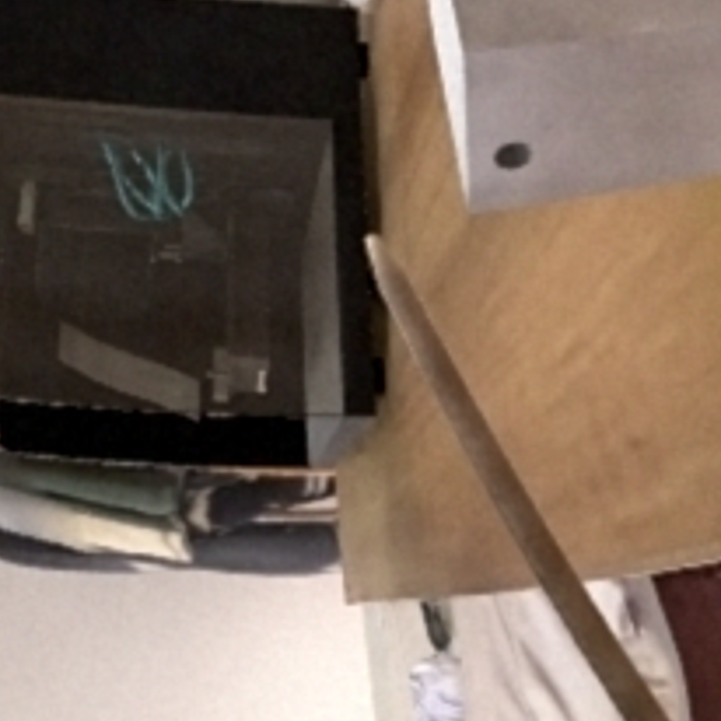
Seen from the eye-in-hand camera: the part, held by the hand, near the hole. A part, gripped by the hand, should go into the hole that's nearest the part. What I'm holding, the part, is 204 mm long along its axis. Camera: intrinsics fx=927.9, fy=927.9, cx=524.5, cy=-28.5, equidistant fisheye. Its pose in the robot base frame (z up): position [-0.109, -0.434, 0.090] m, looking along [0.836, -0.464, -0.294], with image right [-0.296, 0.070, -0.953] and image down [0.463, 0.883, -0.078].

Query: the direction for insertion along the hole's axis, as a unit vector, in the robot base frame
[0.44, -0.90, 0.00]

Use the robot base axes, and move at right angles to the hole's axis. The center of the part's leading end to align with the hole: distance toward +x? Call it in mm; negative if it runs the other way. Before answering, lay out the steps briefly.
Move to the right ≈ 20.7 mm, along [-0.25, -0.12, -0.96]
Move away from the viewer ≈ -9.9 mm, along [0.86, 0.42, -0.28]
x: 20.7 × -0.25 + -9.9 × 0.86 = -13.7 mm
So: -13.7

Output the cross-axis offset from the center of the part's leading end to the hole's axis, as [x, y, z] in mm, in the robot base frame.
[-13.8, -6.7, -17.1]

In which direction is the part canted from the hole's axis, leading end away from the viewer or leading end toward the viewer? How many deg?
2° toward

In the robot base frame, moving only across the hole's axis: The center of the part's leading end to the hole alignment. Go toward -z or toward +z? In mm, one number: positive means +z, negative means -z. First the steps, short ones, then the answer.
Move to the right ≈ 20.7 mm, along [-0.25, -0.12, -0.96]
Move away from the viewer ≈ -9.9 mm, along [0.86, 0.42, -0.28]
z: 20.7 × -0.96 + -9.9 × -0.28 = -17.1 mm
So: -17.1

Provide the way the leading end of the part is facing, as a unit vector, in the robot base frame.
[0.46, -0.84, 0.28]

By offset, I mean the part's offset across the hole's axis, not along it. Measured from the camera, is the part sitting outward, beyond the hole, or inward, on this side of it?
Outward

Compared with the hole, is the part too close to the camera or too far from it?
Too far

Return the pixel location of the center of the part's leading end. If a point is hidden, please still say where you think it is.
(372, 238)

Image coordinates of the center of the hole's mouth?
(513, 156)

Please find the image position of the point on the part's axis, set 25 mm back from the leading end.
(448, 385)

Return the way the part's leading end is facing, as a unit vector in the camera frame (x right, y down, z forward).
[-0.47, -0.55, 0.69]

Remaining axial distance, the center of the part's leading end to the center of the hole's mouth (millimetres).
2.2 mm

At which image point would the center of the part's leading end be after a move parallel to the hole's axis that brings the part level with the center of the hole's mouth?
(370, 226)

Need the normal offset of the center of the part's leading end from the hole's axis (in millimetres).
23.0
